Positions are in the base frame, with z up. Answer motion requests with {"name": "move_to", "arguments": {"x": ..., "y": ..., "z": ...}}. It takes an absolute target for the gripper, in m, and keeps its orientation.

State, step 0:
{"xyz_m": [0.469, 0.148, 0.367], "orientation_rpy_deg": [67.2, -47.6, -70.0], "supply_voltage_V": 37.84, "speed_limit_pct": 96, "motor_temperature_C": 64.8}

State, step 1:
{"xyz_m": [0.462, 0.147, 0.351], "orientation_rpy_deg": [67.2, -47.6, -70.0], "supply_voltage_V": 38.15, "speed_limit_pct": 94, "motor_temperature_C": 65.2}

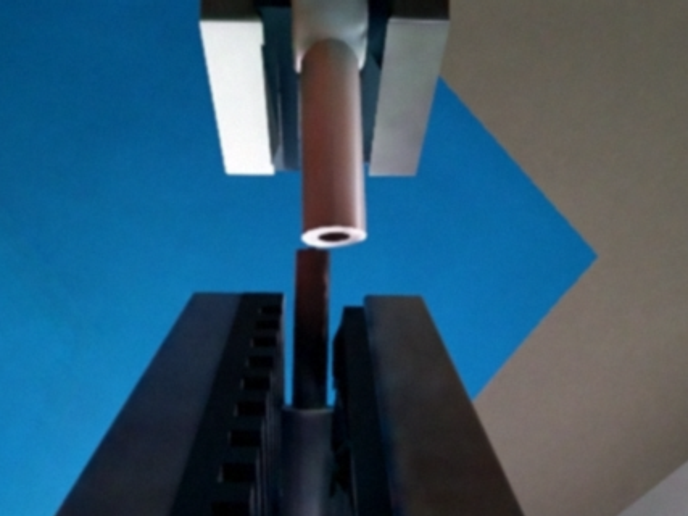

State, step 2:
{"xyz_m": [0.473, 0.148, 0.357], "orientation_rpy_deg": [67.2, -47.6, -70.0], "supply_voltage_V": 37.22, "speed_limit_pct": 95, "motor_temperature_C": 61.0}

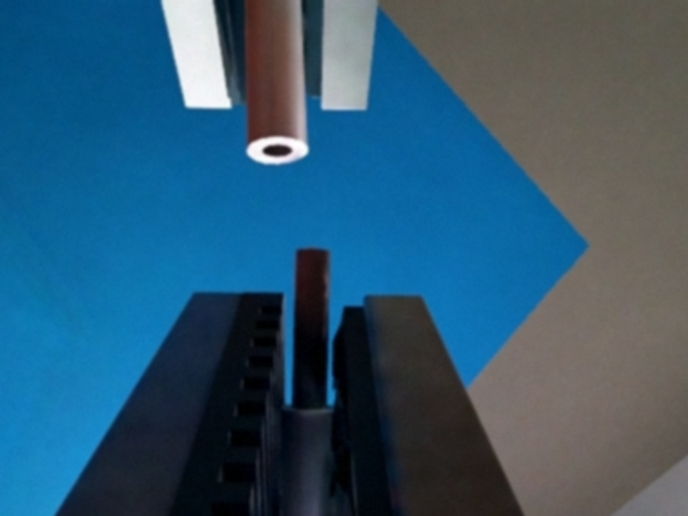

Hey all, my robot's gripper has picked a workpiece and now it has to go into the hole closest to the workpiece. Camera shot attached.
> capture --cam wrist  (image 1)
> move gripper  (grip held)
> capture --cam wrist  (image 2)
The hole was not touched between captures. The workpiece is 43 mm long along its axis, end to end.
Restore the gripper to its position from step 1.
{"name": "move_to", "arguments": {"x": 0.462, "y": 0.147, "z": 0.351}}
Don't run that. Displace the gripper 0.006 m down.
{"name": "move_to", "arguments": {"x": 0.473, "y": 0.148, "z": 0.351}}
